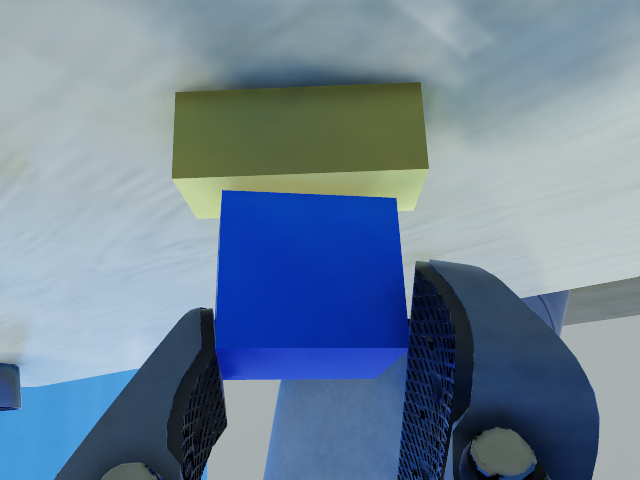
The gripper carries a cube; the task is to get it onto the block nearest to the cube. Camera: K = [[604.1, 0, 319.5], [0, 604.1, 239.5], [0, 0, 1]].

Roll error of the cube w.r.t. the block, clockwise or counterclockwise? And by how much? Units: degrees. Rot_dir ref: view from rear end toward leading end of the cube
clockwise, 10°
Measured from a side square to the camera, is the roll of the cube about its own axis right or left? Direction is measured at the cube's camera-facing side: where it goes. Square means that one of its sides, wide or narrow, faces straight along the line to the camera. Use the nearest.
right
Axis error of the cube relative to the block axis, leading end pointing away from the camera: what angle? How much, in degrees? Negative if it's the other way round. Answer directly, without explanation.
7
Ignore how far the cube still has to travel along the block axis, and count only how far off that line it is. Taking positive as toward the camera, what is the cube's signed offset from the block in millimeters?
-2.6 mm
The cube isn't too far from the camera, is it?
Yes, it is.
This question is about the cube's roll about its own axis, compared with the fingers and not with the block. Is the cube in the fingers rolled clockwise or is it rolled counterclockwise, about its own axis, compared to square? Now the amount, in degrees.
clockwise, 9°
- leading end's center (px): (301, 221)
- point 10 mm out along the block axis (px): (304, 239)
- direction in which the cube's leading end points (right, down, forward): [-0.03, -0.91, 0.42]
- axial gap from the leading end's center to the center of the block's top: 5.0 mm
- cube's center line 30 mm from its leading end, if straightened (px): (305, 357)
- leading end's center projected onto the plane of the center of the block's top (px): (301, 200)
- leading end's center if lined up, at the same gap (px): (303, 217)
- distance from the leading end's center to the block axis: 2.6 mm
